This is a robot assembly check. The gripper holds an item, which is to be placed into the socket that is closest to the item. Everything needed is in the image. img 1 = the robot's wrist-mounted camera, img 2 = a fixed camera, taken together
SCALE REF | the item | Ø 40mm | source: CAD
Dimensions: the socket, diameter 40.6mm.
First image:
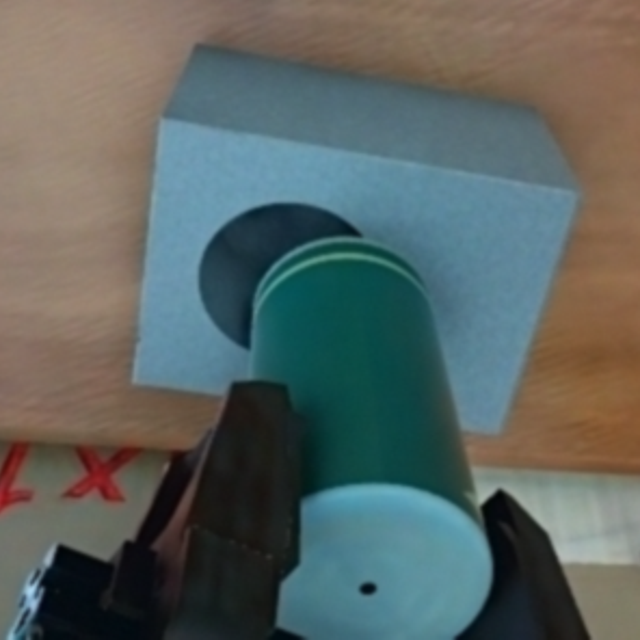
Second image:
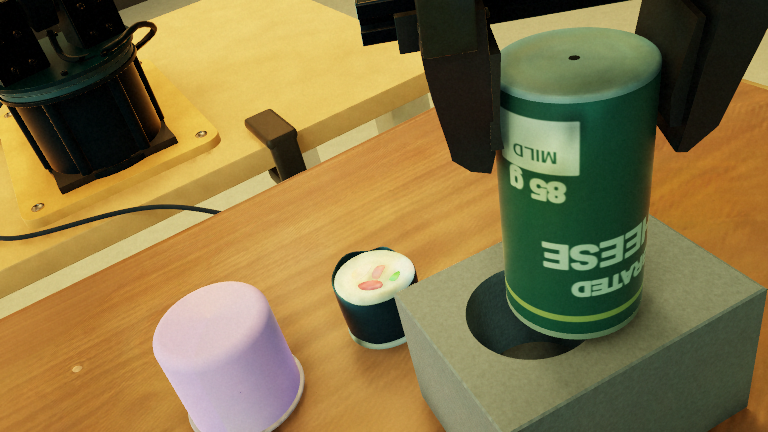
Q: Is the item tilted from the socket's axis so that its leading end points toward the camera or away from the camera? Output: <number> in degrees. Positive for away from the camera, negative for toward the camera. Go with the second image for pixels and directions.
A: -1
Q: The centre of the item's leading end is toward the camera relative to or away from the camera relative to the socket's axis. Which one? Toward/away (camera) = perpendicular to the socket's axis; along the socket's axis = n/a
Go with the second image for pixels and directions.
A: away
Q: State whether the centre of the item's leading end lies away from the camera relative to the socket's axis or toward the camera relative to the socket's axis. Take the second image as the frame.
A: away
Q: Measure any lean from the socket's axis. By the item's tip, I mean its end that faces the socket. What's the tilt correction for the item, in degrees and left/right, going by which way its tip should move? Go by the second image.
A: 3° right
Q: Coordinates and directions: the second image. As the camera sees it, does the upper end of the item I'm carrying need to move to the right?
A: No
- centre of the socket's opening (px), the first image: [289, 284]
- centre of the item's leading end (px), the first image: [342, 312]
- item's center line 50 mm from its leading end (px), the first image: [355, 466]
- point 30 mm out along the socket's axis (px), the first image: [282, 361]
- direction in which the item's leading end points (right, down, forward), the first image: [-0.07, -0.49, 0.87]
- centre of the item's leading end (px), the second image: [572, 292]
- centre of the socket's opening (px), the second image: [530, 308]
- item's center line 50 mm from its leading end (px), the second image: [572, 154]
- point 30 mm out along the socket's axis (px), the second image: [522, 234]
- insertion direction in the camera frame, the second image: [0.21, 0.79, 0.58]
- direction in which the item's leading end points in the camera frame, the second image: [0.16, 0.80, 0.58]
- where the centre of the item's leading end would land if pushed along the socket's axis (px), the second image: [572, 297]
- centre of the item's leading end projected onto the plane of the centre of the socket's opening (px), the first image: [342, 307]
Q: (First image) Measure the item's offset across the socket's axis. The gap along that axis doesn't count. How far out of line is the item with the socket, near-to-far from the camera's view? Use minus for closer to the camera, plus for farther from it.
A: +6 mm
